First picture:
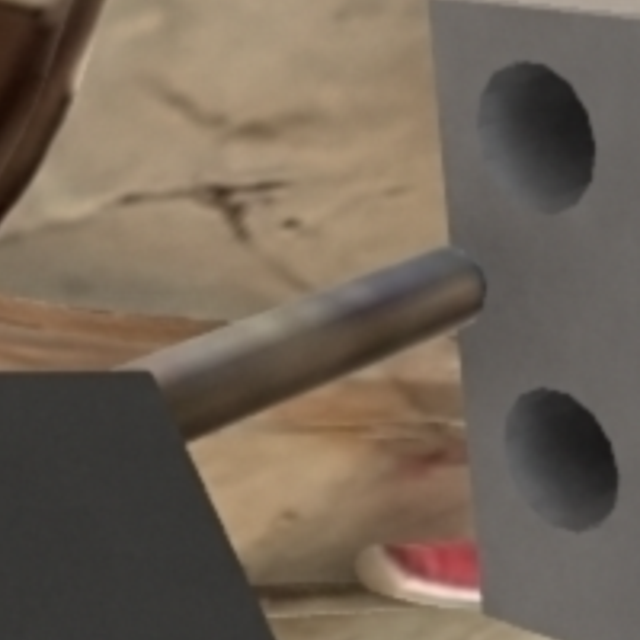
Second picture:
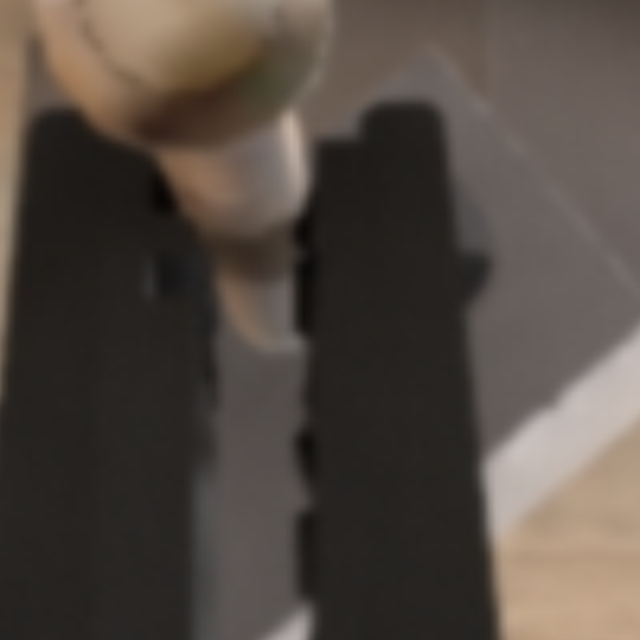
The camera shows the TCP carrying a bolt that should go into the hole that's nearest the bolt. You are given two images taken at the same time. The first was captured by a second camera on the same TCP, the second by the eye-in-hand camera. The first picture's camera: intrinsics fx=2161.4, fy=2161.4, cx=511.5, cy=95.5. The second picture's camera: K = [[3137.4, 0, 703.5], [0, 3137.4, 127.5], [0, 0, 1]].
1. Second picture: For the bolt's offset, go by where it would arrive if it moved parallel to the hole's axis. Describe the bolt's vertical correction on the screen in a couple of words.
Move it up

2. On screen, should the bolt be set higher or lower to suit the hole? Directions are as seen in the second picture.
higher

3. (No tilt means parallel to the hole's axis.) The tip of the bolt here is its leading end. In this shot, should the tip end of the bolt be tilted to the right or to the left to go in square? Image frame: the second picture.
It should be tilted to the right.

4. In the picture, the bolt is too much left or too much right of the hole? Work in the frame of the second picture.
Too much left

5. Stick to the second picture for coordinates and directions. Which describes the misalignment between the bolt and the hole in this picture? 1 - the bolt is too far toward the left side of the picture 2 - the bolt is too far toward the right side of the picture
1

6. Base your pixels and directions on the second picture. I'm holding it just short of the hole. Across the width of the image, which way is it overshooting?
To the left.
